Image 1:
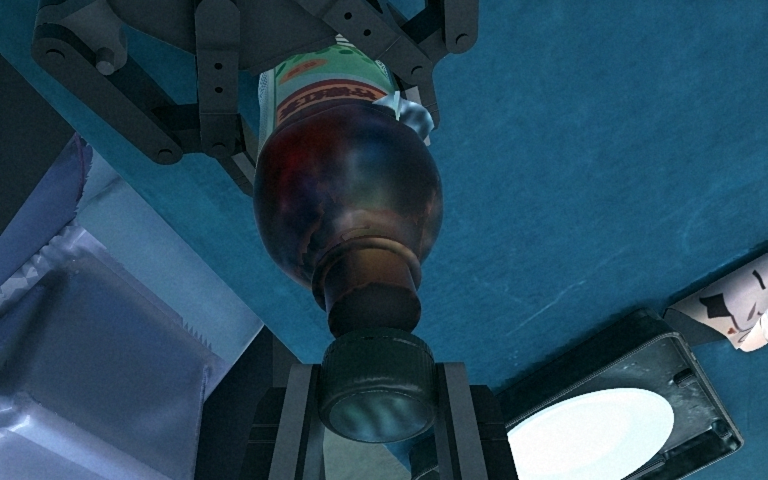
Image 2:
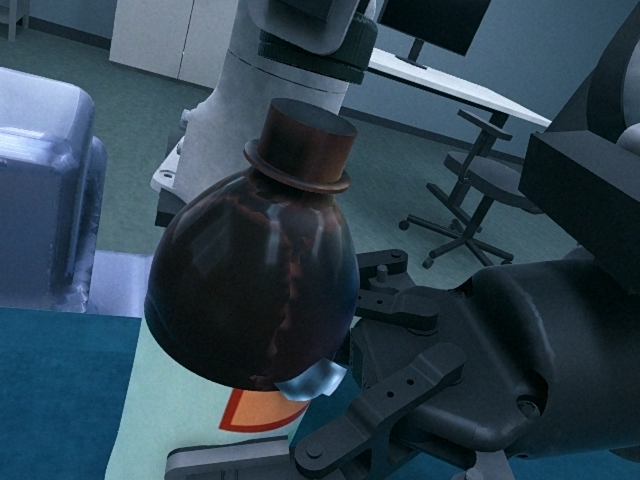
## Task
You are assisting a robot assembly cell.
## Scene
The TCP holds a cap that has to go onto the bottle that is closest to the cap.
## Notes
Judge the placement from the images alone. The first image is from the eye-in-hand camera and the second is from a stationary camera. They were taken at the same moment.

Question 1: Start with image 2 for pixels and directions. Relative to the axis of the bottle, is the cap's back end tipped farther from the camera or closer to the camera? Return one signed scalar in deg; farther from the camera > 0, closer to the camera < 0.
10
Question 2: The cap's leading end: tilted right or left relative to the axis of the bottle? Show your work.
Leading end at (309,70)
10 mm back along its center line: (319,31)
If it were straight, that would be at (322,32)
The difference has a component of 3.1 px left
At about 3.91 px/mm, that's 3.1 / 3.91 = 0.8 mm
Its back end leans asin(0.8 / 10) = 5° that way, so its leading end points right
Answer: Right
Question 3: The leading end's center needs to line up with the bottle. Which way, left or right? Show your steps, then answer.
Leading end at (309,70), bottle at (315,115)
Gap along the axis ≈ 10.4 mm
Pushed straight on, it lands at (297,107)
Its miss has a component of 19.6 px left
Scale that way ≈ 3.66 px/mm
Offset = 19.6 / 3.66 = 5.4 mm
Answer: Right
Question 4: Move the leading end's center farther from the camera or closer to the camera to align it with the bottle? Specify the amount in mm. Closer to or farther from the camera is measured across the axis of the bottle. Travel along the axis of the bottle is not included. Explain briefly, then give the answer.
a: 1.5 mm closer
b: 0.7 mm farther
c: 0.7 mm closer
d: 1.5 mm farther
Image 2: leading end at (309,70), bottle at (315,115)
Image 1: leading end at (378,361), bottle at (375,317)
Let g be the gap along the axis, d the offset away from image 2's camera, and s the offset to the right in image 2
s ≈ -5.3 mm
In image 2 it looks 10.4 mm out along the axis: 0.97 g + 0.23 d = 10.4
In image 1 it looks -1.7 mm across the axis (right is positive): -1.0 d + 0.03 s = -1.7
Solving: g = 10.4 mm, d = 1.5 mm
Answer: a
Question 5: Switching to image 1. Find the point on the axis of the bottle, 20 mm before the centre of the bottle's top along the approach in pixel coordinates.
(388,376)
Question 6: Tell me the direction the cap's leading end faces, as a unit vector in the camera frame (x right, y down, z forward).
[-0.01, -0.67, 0.74]
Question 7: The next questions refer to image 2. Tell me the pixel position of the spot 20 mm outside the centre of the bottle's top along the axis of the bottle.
(341,41)
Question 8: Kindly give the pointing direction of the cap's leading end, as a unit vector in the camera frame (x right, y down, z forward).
[-0.26, 0.92, 0.30]
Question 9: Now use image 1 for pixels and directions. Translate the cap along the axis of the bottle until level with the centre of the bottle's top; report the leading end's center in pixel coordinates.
(372,332)
